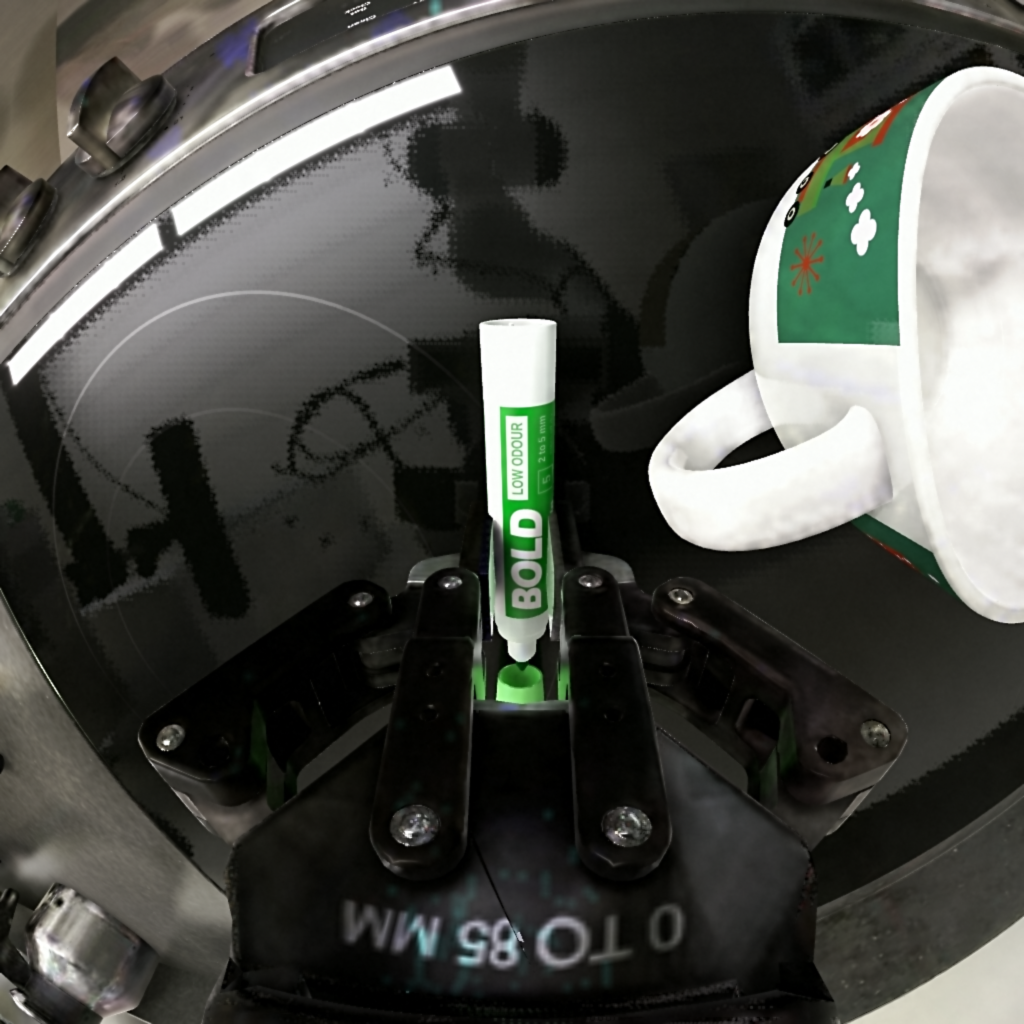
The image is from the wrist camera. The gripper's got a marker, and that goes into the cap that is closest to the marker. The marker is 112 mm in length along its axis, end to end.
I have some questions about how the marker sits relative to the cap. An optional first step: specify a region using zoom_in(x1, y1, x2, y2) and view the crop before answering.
zoom_in(450, 590, 590, 730)
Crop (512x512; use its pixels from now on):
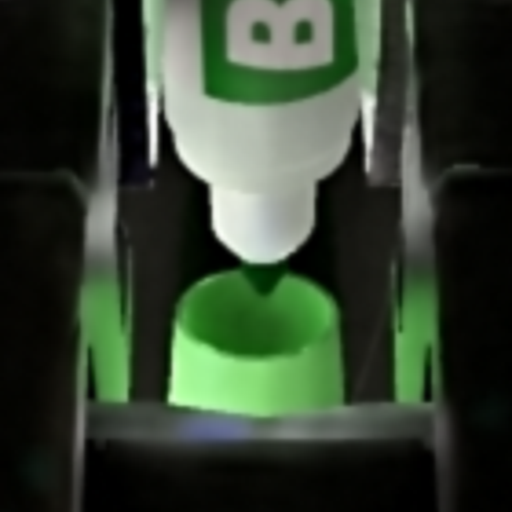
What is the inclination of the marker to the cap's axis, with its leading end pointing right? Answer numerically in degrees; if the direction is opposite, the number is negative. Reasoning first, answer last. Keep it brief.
Leading end at (263, 290)
30 mm back along its center line: (261, 38)
If it were straight, that would be at (264, 7)
The difference has a component of 2.9 px left
At about 11.72 px/mm, that's 2.9 / 11.72 = 0.2 mm
Its rear end leans asin(0.2 / 30) = 0° that way
Answer: 0
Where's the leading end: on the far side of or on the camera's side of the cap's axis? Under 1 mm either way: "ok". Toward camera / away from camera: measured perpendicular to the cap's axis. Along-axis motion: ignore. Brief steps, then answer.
Leading end at (263, 290), cap at (257, 313)
Gap along the axis ≈ 0.8 mm
Pushed straight in, it lands at (263, 297)
Its miss has a component of 16.0 px away from the camera
Scale that way ≈ 6.14 px/mm
Offset = 16.0 / 6.14 = 2.6 mm
Answer: Far side
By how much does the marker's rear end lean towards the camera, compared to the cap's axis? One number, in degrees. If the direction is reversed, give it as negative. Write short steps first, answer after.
Leading end at (263, 290)
30 mm back along its center line: (261, 38)
If it were straight, that would be at (264, 7)
The difference has a component of 27.2 px towards the camera
At about 5.28 px/mm, that's 27.2 / 5.28 = 5.2 mm
Its rear end leans asin(5.2 / 30) = 10° that way, so its leading end points away from the camera
Answer: +10
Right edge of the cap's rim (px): (331, 312)
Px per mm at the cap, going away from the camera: 6.2
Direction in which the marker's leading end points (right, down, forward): [0.02, 0.89, 0.46]
